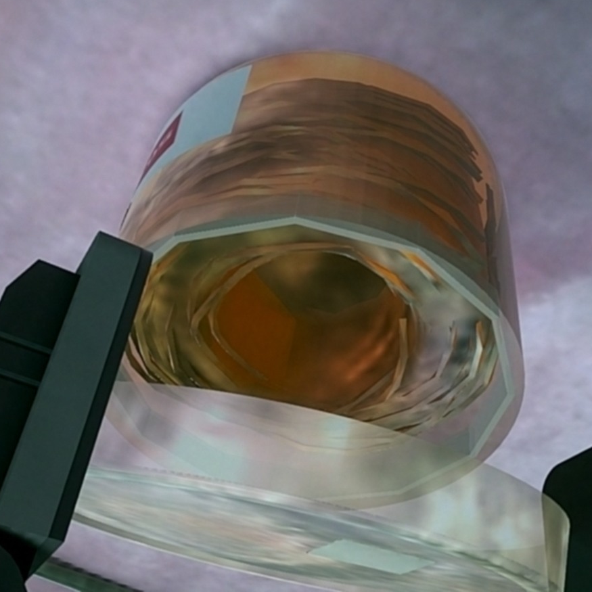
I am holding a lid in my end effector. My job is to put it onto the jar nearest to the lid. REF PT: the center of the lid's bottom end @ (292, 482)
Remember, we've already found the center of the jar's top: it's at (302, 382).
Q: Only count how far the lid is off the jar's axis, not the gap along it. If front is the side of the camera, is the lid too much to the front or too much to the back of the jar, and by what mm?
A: Too much to the front, 7.5 mm.

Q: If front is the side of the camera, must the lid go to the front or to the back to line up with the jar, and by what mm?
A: To the back, 7.5 mm.

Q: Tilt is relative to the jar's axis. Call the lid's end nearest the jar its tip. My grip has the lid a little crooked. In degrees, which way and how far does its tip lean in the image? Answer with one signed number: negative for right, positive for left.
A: -5°

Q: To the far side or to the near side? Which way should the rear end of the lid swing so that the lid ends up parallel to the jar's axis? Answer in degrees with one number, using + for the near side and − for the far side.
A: +23

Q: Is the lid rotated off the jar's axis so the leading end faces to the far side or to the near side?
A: Near side

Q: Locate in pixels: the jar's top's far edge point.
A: (286, 499)

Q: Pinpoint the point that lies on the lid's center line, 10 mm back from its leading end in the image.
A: (277, 544)

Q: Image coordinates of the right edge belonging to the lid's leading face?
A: (555, 540)

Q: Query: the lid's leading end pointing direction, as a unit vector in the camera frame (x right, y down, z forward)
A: [0.19, -0.88, 0.44]

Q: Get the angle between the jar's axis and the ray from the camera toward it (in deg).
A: 50 deg

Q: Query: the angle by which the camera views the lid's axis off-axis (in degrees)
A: 79 deg

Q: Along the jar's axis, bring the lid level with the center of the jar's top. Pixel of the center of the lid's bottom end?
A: (309, 357)
